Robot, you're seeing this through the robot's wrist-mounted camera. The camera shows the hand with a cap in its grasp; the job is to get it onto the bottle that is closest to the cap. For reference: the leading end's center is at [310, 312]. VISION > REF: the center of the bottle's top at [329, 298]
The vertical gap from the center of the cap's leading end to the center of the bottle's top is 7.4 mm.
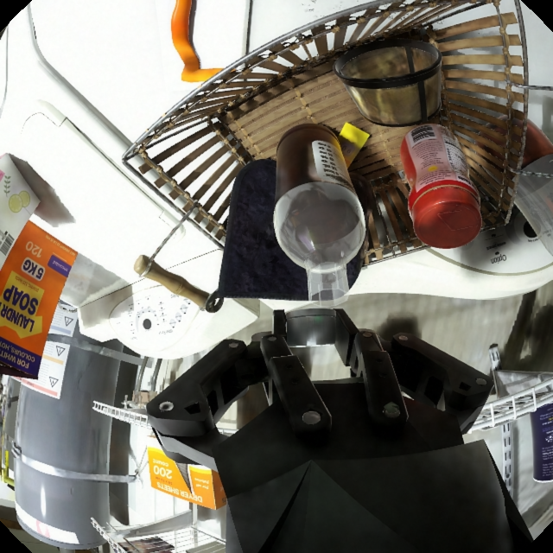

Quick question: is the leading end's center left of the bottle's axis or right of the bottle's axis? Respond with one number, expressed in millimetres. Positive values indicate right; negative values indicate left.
-12.1

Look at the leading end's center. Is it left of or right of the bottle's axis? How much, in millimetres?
Left, 12.1 mm

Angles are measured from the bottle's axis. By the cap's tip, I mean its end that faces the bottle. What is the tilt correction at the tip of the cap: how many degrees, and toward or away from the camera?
14.7° away from the camera

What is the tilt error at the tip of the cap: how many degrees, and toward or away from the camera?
14.7° toward the camera

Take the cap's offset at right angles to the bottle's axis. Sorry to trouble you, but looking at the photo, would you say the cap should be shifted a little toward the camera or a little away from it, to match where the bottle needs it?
toward

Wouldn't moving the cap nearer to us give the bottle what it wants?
Yes

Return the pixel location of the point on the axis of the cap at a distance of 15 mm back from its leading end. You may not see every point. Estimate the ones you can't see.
[311, 336]

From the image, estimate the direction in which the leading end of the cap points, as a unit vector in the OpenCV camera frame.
[-0.03, -0.95, 0.30]

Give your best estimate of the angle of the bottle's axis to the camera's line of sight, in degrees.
63.4°

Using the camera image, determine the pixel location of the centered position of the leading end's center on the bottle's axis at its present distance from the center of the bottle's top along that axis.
[330, 309]

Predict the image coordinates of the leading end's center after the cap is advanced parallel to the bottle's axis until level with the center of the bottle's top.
[310, 302]
